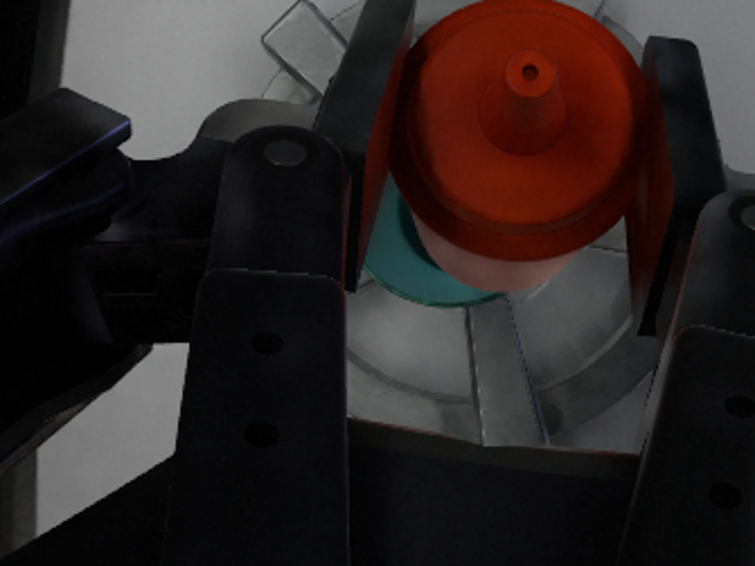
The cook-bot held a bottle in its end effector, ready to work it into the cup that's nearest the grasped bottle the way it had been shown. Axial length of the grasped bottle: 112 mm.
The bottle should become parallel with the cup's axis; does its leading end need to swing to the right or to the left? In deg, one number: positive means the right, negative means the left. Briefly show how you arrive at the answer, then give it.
Leading end at (501,206)
50 mm back along its center line: (510,167)
If it were straight, that would be at (497,187)
The difference has a component of 12.5 px to the right
At about 6.36 px/mm, that's 12.5 / 6.36 = 2.0 mm
Its back end leans asin(2.0 / 50) = 2° that way, so its leading end points to the left
Answer: +2
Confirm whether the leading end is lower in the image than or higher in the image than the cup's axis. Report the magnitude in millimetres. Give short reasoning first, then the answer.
Leading end at (501,206), cup at (449,192)
Gap along the axis ≈ 7.9 mm
Pushed straight in, it lands at (501,208)
Its miss has a component of 15.4 px toward the bottom of the picture
Scale that way ≈ 4.77 px/mm
Offset = 15.4 / 4.77 = 3.2 mm
Answer: Lower, 3.2 mm
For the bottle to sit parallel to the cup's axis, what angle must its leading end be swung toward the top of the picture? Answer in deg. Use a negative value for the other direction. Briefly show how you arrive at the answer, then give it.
Leading end at (501,206)
50 mm back along its center line: (510,167)
If it were straight, that would be at (497,187)
The difference has a component of 20.6 px toward the top of the picture
At about 6.27 px/mm, that's 20.6 / 6.27 = 3.3 mm
Its back end leans asin(3.3 / 50) = 4° that way, so its leading end points toward the bottom of the picture
Answer: +4
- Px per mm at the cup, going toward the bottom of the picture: 4.8
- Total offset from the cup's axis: 11.3 mm
